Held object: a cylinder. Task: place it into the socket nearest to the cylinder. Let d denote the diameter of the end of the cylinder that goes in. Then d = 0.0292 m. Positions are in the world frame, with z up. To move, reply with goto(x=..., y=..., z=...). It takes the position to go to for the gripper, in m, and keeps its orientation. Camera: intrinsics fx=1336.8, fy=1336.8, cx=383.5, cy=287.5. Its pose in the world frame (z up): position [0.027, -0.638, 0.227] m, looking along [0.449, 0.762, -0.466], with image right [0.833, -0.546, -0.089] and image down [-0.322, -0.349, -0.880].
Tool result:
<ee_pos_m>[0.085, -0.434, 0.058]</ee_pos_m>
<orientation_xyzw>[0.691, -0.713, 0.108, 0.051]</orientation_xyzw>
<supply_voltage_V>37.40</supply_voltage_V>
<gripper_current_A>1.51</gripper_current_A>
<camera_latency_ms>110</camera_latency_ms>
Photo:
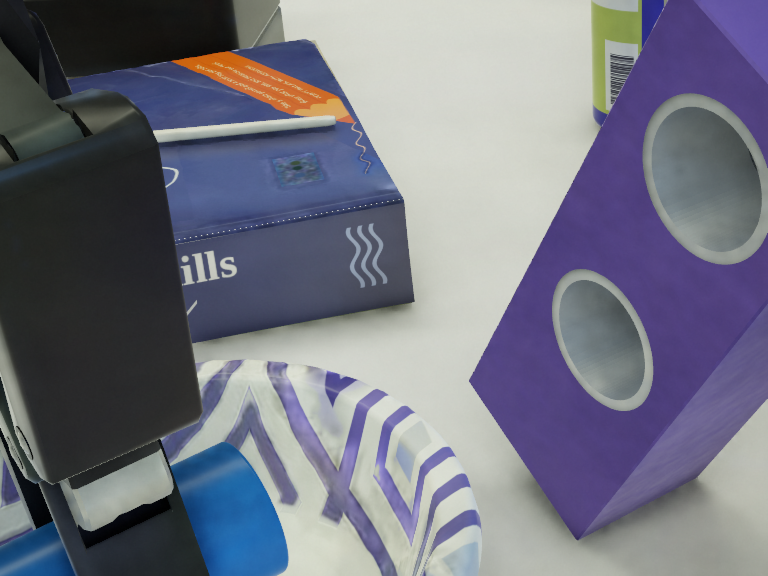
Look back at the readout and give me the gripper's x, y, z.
[0.085, -0.434, 0.058]
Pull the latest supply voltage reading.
37.40 V
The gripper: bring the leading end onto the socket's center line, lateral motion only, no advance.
goto(x=0.085, y=-0.433, z=0.060)
